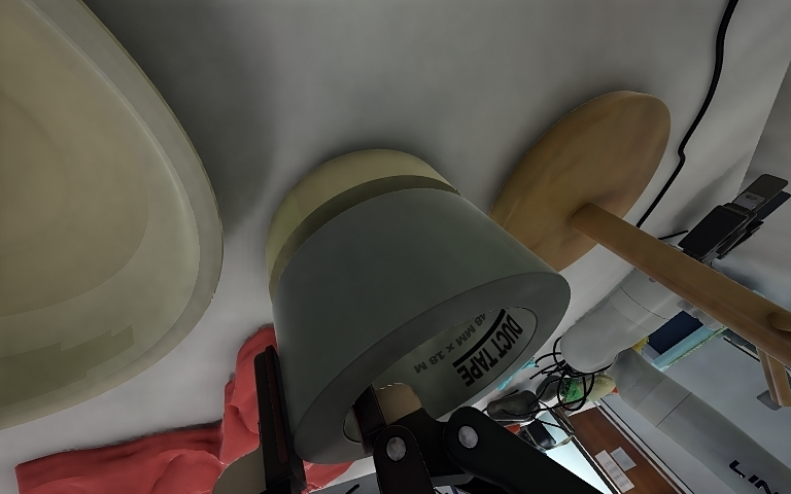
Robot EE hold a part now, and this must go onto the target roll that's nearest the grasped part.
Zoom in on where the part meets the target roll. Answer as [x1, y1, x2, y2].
[90, 4, 580, 494]
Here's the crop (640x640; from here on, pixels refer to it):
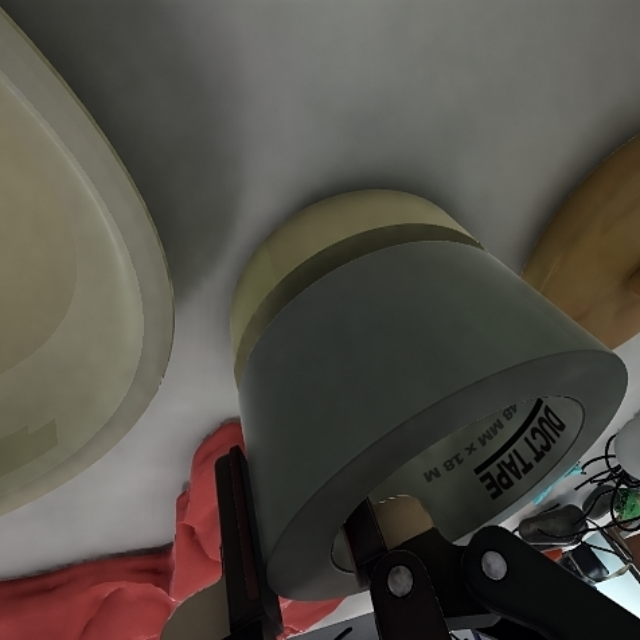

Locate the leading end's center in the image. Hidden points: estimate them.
[395, 371]

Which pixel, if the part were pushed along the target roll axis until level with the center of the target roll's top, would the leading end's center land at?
[378, 340]

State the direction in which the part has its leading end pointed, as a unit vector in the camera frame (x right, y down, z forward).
[-0.41, -0.60, 0.68]

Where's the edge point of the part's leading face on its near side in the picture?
[334, 266]

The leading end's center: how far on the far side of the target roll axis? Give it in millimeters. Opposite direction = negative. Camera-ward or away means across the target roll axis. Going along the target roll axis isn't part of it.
-10

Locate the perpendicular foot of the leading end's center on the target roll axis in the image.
[404, 385]

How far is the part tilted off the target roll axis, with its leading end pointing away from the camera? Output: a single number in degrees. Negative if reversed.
0

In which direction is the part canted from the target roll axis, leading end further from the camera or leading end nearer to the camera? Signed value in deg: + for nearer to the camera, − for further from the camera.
0

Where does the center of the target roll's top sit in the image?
[386, 354]

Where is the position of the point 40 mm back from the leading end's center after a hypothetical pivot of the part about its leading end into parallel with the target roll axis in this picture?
[453, 472]

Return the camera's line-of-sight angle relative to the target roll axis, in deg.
50°
